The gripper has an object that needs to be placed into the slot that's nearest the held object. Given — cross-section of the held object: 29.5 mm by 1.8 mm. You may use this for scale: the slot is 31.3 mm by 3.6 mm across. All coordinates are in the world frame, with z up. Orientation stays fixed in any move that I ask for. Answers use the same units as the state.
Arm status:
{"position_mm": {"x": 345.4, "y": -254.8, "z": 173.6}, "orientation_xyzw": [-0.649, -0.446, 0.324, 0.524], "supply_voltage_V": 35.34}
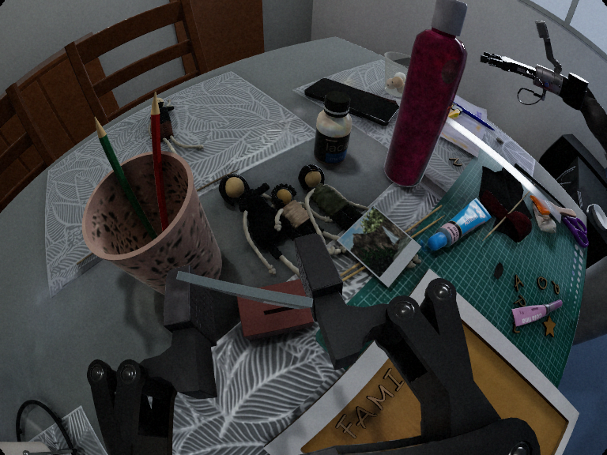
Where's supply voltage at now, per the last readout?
35.34 V
